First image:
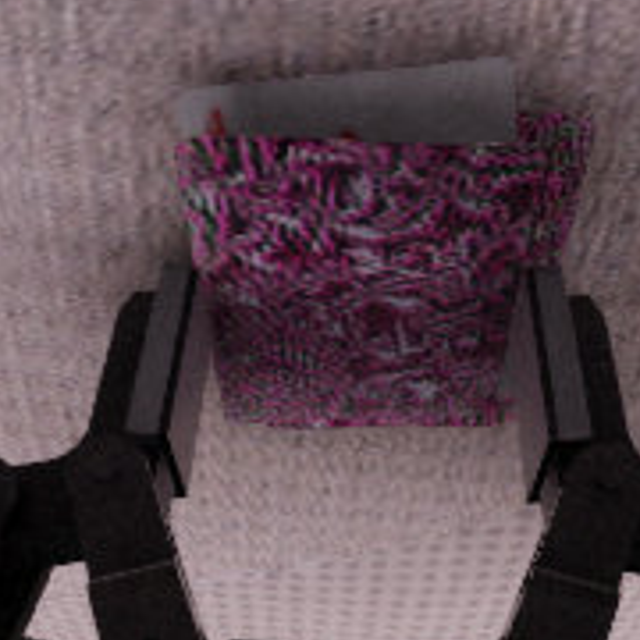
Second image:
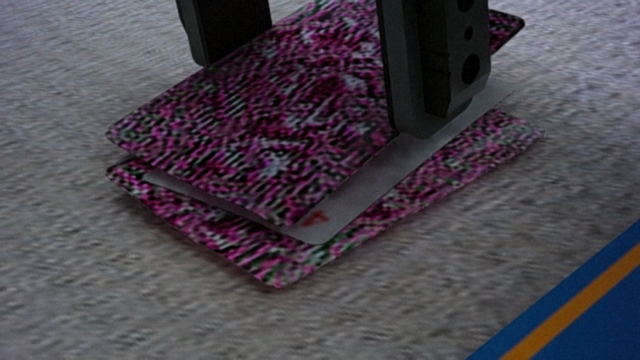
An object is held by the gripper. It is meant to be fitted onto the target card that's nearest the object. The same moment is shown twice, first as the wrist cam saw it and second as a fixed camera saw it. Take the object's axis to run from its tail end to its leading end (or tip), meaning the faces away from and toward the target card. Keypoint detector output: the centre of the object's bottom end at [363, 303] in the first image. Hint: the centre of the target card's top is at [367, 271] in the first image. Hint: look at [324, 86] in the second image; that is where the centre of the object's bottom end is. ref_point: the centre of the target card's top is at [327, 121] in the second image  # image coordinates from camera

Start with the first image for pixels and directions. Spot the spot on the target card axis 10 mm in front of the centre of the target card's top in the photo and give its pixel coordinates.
[368, 308]

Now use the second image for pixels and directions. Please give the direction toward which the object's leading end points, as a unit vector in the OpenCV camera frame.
[0.14, 0.78, 0.61]

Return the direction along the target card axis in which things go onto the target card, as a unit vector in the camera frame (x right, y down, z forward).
[0.04, 0.87, 0.49]

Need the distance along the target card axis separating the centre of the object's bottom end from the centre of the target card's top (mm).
9 mm

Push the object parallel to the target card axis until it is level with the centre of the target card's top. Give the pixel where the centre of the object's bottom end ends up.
[325, 120]

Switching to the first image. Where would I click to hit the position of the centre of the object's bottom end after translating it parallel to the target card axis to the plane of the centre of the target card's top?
[363, 270]

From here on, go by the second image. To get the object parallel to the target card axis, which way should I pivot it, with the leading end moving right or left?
Left

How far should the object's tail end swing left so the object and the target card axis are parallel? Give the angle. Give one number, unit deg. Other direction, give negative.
-6

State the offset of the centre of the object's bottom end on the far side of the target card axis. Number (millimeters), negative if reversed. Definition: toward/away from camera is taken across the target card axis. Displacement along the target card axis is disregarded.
1

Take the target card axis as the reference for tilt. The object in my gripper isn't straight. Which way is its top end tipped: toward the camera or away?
Toward the camera.

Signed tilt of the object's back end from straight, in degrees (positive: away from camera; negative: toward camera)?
-8°

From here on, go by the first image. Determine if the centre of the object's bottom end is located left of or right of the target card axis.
Left
